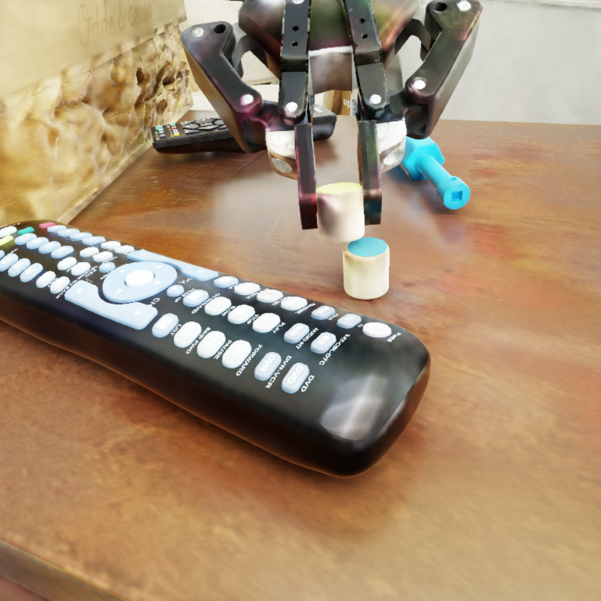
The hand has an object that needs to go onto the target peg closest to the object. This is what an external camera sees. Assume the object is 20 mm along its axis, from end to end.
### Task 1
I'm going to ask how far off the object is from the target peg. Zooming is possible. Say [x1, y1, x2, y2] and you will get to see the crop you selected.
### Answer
[260, 140, 420, 300]
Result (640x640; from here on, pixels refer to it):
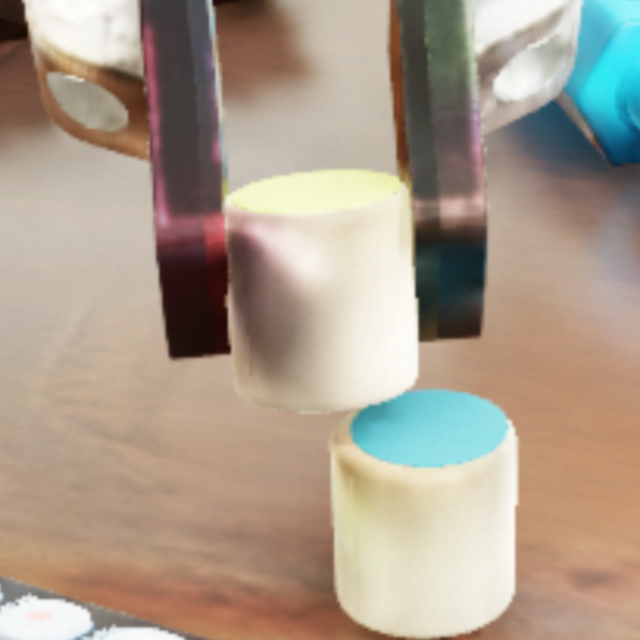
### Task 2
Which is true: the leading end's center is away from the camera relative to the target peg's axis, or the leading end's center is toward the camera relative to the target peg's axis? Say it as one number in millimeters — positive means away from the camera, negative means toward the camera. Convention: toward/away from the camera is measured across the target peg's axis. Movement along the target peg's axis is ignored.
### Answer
5.8
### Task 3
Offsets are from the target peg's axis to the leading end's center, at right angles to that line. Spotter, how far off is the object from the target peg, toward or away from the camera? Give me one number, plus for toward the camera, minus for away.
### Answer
-5.8 mm
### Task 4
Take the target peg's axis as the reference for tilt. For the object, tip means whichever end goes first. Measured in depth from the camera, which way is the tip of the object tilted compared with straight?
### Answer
Toward the camera
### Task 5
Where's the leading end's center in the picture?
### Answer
(326, 384)
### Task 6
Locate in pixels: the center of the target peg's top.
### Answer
(422, 430)
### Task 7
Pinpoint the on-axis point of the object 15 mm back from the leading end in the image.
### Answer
(317, 236)
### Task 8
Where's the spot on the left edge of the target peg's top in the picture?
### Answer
(329, 433)
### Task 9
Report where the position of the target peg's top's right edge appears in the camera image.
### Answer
(516, 426)
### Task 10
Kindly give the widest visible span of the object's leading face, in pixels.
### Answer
185 px
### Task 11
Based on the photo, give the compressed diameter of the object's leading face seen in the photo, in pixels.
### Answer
59 px
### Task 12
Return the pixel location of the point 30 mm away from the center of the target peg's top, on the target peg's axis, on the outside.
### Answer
(417, 134)
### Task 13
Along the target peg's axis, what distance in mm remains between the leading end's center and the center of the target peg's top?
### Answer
2.5 mm
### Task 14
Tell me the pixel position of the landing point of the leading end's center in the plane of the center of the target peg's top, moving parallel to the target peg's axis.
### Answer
(327, 406)
